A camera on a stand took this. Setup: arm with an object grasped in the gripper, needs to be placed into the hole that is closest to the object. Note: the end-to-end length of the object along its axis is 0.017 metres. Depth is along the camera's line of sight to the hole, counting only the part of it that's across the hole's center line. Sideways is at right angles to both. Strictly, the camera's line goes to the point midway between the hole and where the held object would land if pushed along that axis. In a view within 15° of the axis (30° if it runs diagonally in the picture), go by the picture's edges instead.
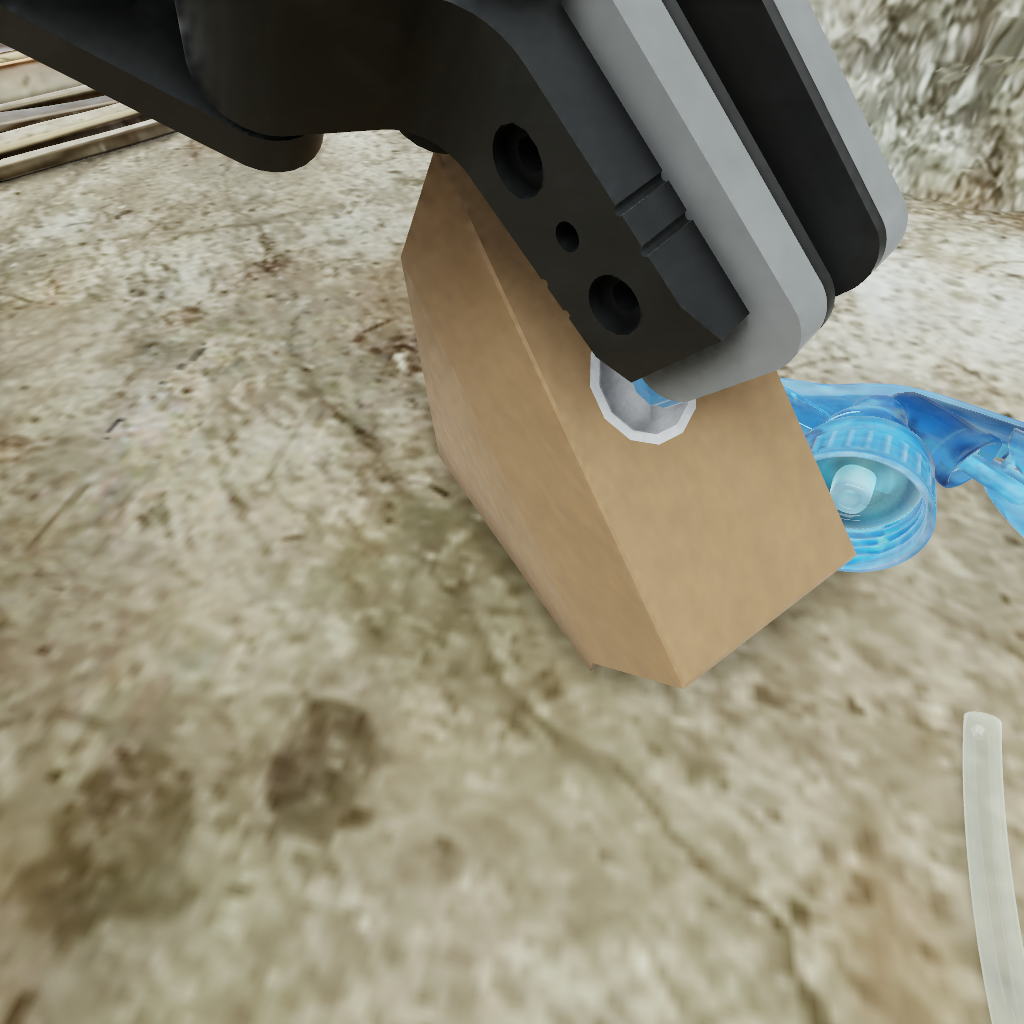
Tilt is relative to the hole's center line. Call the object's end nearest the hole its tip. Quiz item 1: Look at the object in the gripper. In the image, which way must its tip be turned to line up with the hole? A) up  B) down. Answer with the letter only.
B
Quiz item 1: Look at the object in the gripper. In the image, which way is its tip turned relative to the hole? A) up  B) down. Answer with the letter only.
A
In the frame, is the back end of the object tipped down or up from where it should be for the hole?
down
